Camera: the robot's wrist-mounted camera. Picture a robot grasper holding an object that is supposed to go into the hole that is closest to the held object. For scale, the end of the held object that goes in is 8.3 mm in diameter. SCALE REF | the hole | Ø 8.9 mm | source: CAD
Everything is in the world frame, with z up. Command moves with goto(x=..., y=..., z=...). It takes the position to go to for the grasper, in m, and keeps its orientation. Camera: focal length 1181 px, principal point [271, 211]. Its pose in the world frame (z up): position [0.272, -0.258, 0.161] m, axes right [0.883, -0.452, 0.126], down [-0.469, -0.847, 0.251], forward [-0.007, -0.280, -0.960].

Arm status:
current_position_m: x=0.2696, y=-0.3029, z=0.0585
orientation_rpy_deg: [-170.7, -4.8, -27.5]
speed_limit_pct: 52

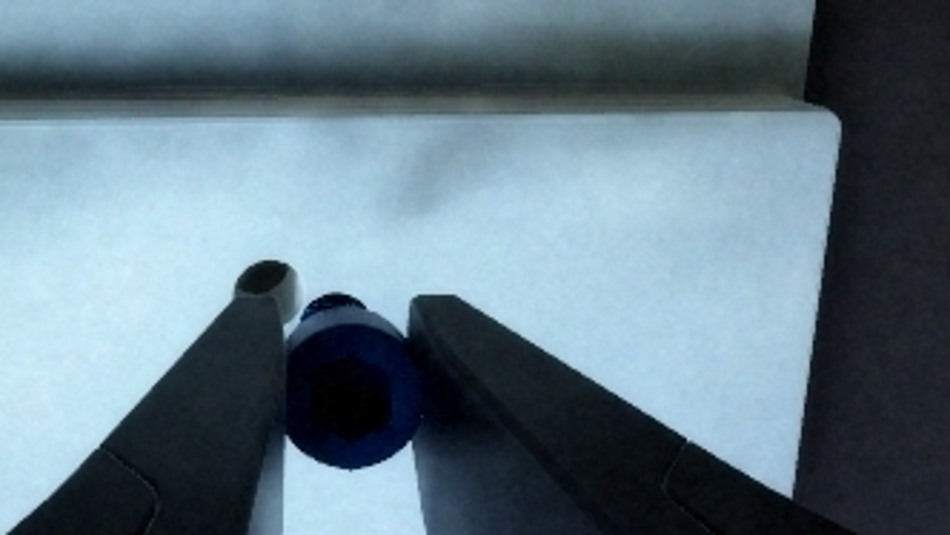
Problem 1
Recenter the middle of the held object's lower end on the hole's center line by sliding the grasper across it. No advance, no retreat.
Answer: goto(x=0.2641, y=-0.3032, z=0.0585)
